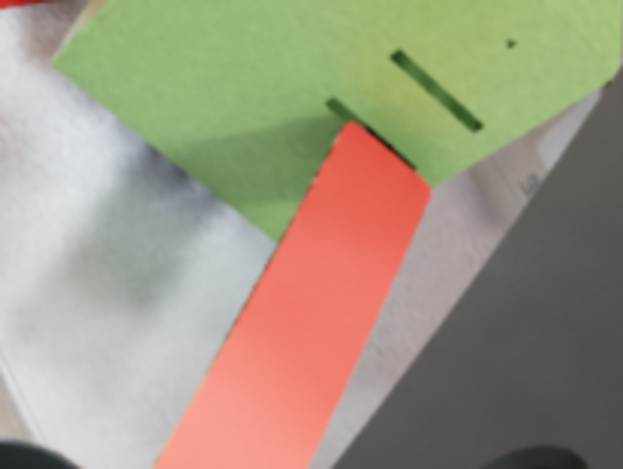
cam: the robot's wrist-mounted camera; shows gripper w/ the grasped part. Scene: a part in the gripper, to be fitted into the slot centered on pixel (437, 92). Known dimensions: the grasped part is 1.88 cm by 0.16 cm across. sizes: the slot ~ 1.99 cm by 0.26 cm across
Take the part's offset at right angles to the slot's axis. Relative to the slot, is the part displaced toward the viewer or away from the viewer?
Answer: Away from the viewer
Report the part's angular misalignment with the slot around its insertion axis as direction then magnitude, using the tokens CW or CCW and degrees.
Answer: CCW 6
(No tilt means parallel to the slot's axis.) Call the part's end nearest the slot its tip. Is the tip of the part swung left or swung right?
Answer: It's swung right.
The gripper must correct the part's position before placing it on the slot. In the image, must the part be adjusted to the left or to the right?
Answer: To the right
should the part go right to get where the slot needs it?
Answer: yes
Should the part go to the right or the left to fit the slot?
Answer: It should go to the right.
